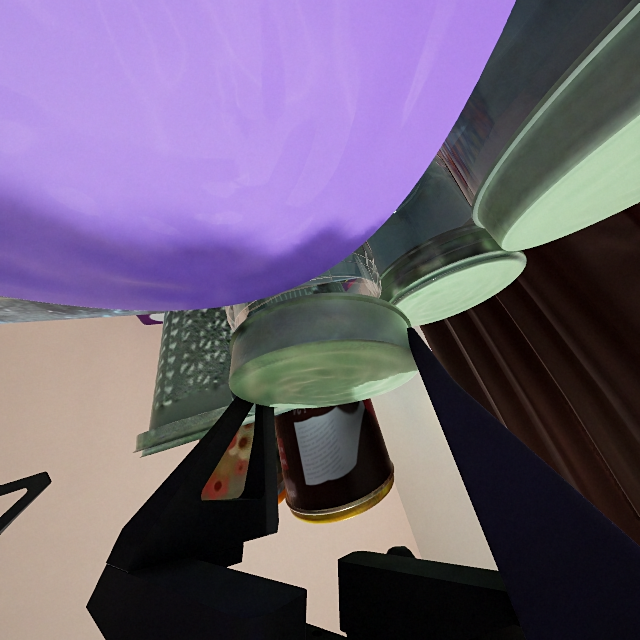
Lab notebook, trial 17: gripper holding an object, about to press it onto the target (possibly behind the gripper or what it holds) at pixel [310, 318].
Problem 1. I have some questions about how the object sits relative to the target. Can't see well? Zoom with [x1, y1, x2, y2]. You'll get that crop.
[160, 150, 490, 480]
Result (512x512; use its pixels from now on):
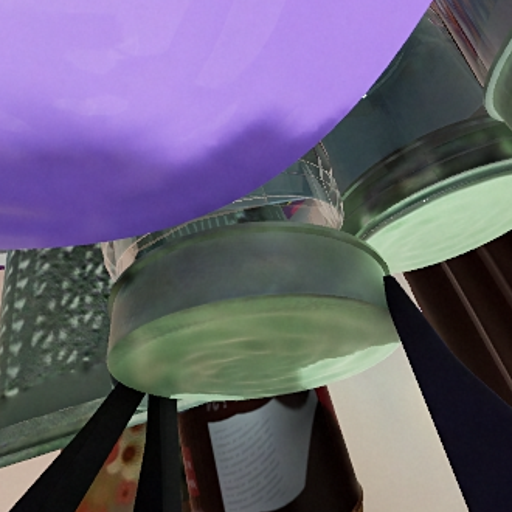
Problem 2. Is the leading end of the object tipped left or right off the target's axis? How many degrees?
Right, 8 degrees
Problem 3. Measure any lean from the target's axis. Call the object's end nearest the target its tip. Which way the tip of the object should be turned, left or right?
It should be turned to the left.
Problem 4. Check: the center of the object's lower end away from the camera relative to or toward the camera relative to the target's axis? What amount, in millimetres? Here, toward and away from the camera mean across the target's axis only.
Toward, 0.5 mm
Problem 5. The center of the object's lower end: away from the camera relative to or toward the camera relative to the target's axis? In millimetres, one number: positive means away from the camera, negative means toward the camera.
-0.5
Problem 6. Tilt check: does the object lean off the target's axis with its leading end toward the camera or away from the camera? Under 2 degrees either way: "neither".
Away
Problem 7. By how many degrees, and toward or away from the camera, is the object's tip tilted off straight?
18 degrees, away from the camera.
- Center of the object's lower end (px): [252, 314]
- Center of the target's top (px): [233, 261]
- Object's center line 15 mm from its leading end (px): [257, 354]
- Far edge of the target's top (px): [241, 288]
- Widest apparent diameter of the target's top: 241 px
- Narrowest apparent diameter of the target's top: 84 px
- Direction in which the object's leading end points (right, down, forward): [-0.10, -0.80, 0.59]
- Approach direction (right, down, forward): [-0.26, -0.91, 0.31]
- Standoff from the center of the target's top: 22.2 mm
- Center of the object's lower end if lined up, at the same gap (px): [248, 316]
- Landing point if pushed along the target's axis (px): [237, 259]
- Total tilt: 19 degrees
